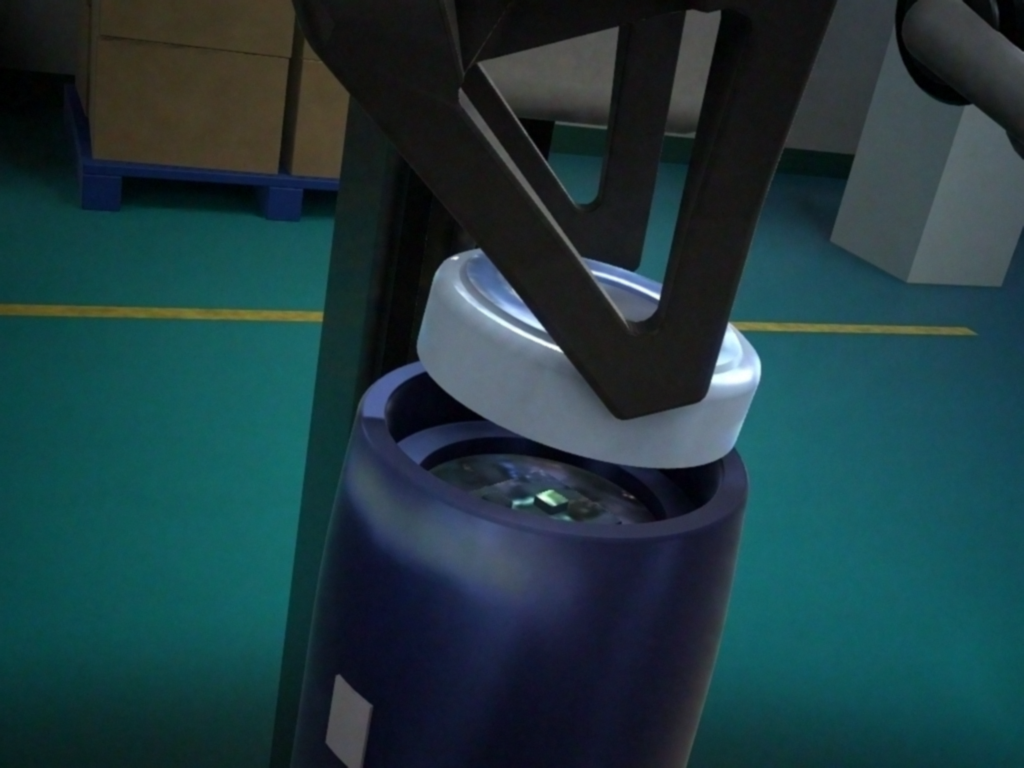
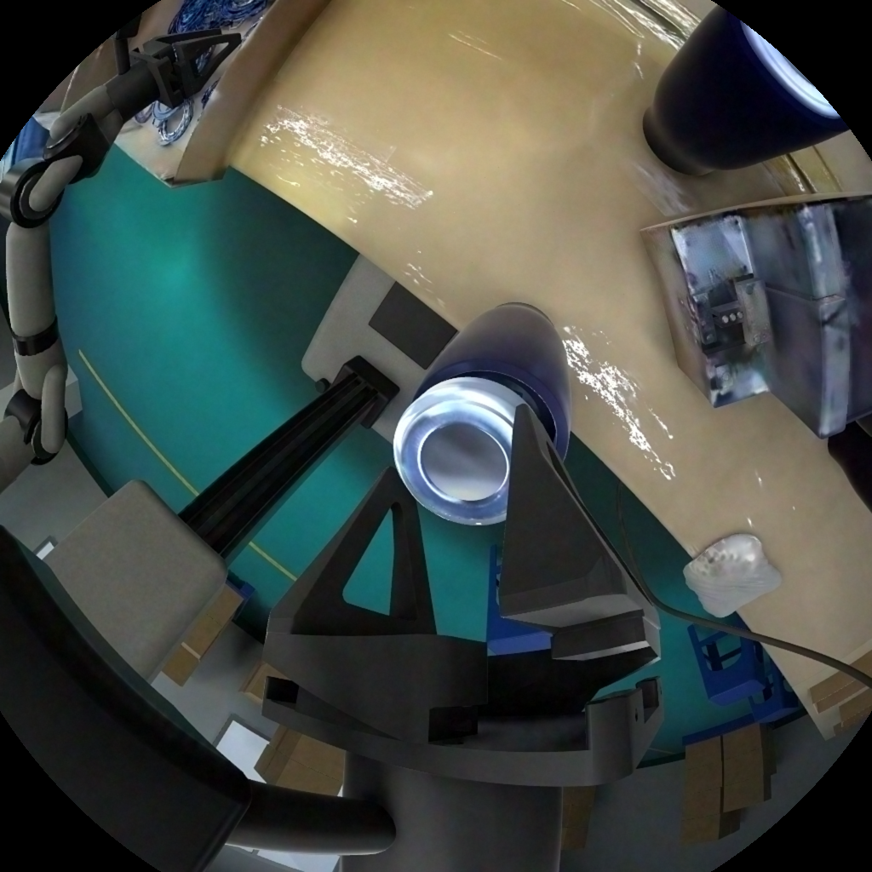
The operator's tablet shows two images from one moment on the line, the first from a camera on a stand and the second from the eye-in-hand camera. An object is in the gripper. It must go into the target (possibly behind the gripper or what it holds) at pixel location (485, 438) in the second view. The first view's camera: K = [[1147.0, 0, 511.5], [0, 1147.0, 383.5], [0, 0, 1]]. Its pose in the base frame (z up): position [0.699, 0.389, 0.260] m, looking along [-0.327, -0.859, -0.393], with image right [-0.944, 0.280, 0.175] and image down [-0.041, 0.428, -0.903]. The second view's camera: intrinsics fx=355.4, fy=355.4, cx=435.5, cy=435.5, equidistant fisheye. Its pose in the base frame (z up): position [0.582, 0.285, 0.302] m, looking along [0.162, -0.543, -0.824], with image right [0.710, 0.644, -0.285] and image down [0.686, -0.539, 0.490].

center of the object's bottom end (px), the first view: (578, 382)
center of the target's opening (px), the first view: (555, 432)
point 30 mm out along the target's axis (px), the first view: (588, 278)
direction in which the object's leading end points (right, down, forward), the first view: [-0.26, 0.88, 0.38]
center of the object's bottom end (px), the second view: (472, 447)
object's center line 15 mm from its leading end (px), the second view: (463, 465)
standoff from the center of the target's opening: 9.5 mm
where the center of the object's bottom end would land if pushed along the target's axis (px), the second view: (477, 436)
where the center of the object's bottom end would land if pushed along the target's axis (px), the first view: (567, 428)
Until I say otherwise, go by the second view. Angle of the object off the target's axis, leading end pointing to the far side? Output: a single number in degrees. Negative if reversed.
4
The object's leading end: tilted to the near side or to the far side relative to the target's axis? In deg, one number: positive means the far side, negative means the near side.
4
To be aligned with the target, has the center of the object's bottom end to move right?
yes
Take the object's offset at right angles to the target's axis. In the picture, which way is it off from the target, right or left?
left
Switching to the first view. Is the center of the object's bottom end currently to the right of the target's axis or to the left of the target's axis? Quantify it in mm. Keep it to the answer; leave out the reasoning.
right, 2.0 mm
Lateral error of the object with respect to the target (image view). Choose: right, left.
Right
